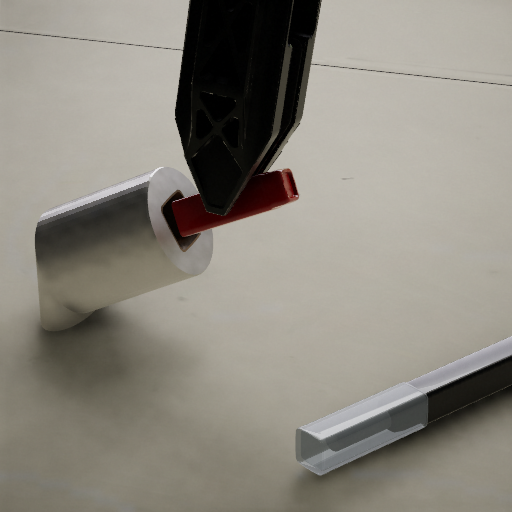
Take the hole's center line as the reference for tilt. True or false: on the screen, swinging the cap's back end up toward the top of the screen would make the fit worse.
False

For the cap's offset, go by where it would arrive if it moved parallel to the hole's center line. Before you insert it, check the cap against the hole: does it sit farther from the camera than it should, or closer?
Closer

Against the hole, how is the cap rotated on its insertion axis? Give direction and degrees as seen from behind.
Clockwise 18°

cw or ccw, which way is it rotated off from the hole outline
cw

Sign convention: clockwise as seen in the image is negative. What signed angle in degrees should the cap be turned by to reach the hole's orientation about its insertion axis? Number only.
18

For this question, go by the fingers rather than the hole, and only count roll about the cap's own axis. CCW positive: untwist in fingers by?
+9°

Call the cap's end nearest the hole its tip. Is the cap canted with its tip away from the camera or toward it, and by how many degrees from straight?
Tip toward the camera, 5°

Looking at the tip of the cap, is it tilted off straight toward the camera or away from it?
Toward
